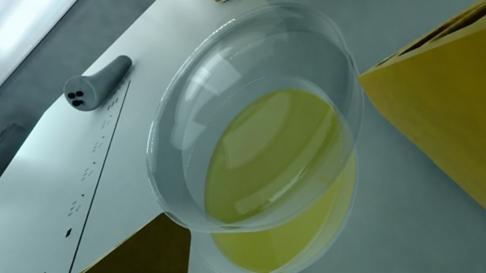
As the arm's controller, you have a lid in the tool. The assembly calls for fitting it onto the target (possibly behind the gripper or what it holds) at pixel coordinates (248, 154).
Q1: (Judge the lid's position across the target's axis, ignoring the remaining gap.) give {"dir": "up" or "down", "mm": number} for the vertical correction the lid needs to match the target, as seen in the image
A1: {"dir": "down", "mm": 20.6}
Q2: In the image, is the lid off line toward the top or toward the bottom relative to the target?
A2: Toward the top
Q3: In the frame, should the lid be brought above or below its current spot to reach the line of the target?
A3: Below
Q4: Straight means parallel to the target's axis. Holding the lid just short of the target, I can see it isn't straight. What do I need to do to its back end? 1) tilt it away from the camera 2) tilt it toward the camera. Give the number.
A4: 1
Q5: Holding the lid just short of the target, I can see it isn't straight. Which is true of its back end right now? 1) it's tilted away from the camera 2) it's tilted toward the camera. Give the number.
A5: 2
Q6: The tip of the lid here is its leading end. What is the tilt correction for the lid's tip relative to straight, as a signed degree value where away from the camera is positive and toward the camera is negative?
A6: -5°
